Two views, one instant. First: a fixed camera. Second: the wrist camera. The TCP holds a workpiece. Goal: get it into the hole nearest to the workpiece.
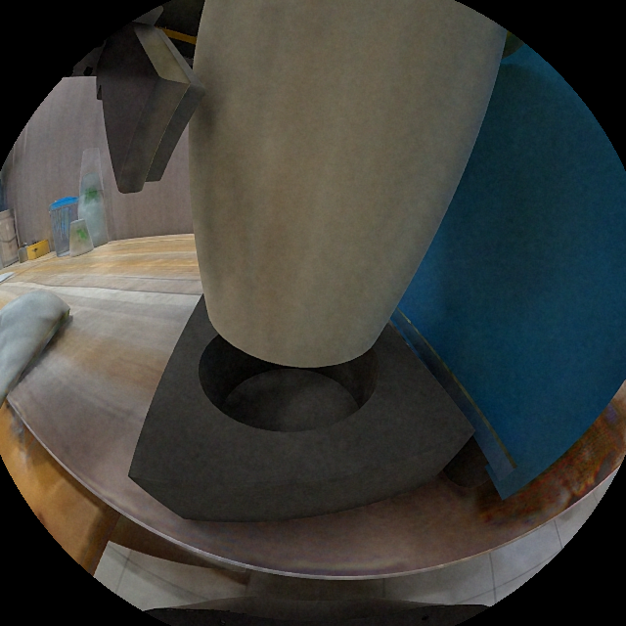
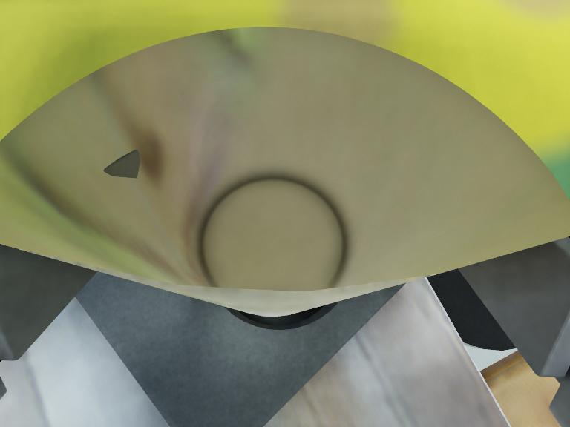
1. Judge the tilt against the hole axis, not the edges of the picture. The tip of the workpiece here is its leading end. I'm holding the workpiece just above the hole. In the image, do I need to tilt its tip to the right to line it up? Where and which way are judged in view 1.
Yes
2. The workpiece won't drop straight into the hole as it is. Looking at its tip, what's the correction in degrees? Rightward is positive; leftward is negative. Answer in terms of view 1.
+7°
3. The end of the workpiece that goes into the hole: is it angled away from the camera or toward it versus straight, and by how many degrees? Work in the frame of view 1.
Away from the camera, 5°
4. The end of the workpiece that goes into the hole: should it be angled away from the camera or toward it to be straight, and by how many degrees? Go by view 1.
Toward the camera, 5°
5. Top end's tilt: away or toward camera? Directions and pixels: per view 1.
toward
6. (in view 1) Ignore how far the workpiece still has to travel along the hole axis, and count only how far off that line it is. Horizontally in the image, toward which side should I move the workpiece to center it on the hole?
The left.
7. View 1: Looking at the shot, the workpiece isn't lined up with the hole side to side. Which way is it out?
Right
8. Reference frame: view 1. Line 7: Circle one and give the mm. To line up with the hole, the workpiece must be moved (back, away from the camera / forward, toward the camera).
Forward, toward the camera, 2.1 mm
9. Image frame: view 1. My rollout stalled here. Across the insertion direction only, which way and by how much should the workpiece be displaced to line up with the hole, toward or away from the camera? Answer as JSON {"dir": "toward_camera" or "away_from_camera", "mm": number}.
{"dir": "toward_camera", "mm": 2.1}
